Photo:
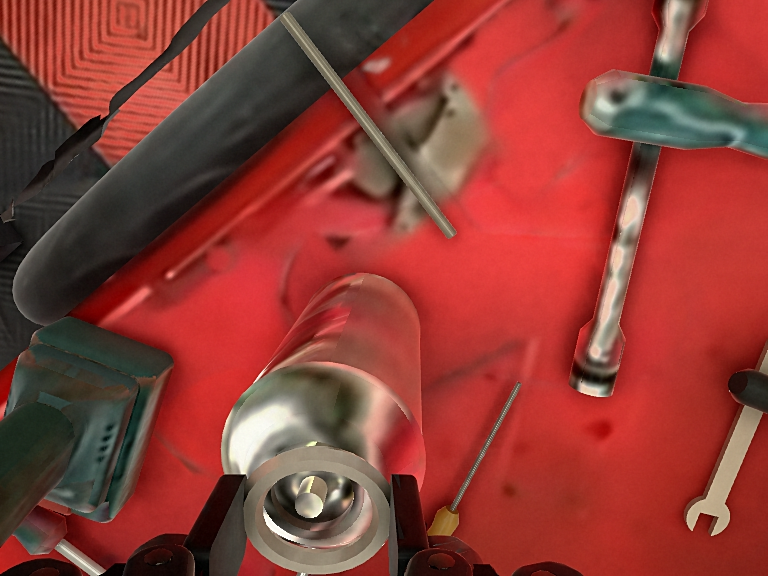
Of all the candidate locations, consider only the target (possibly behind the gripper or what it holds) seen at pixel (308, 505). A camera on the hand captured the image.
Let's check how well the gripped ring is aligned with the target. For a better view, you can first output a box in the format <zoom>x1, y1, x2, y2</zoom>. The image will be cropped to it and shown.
<zoom>190, 356, 410, 576</zoom>
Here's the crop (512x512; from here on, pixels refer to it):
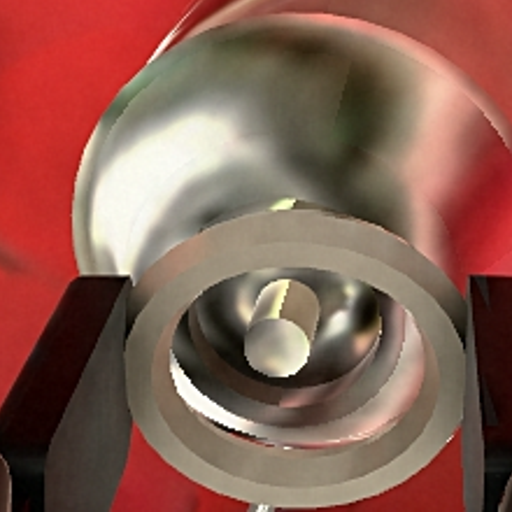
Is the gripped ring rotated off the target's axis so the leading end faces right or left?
Left
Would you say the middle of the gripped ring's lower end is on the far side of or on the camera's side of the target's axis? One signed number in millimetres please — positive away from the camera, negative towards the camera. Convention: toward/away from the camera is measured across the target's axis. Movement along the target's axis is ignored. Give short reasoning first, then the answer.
Leading end at (300, 345), target at (276, 347)
Gap along the axis ≈ 6.4 mm
Pushed straight on, it lands at (308, 314)
Its miss has a component of 40.8 px towards the camera
Scale that way ≈ 7.46 px/mm
Offset = 40.8 / 7.46 = 5.5 mm
So: -5.5
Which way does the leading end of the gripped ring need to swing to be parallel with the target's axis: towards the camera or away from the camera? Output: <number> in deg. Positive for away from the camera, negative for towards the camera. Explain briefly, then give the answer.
If it were straight, the gripped ring would be seen about 34° from end-on
It's seen about 43° from end-on
Its rear end leans 43 - 34 = 9° away from the camera, so its leading end points towards the camera
So: 9
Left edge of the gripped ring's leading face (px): (126, 311)
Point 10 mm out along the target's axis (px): (260, 399)
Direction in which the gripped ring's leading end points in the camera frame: [-0.02, -0.39, 0.92]
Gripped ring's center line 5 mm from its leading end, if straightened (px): (292, 371)
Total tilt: 11°
